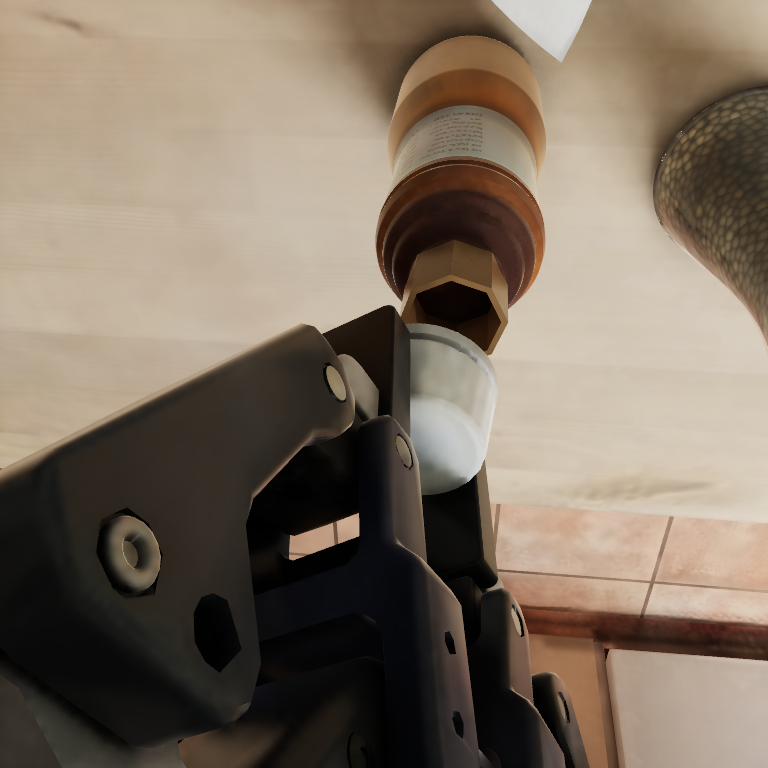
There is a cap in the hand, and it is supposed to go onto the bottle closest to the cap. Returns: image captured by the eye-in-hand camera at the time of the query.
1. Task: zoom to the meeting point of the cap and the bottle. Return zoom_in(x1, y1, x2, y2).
zoom_in(300, 270, 540, 510)
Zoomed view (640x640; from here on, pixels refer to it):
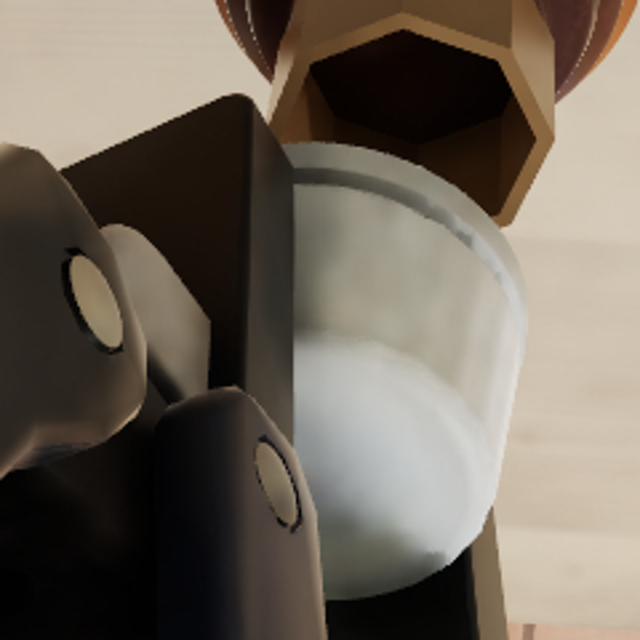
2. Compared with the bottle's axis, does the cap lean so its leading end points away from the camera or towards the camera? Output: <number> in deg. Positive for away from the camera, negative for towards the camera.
-3
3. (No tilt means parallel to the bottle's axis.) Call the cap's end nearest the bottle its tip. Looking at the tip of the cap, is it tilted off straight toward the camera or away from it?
Toward
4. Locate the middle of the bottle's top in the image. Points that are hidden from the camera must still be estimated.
x=406, y=140
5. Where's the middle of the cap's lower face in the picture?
x=330, y=297
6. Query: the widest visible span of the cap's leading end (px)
393 px
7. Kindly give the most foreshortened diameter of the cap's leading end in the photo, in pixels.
292 px
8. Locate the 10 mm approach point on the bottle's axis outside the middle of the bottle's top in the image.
x=400, y=207
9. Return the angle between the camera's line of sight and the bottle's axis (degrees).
33°
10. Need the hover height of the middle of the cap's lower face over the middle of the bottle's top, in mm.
22 mm
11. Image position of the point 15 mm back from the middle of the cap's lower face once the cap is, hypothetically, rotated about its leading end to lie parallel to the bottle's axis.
x=314, y=425
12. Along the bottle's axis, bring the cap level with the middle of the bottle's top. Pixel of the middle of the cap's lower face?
x=351, y=138
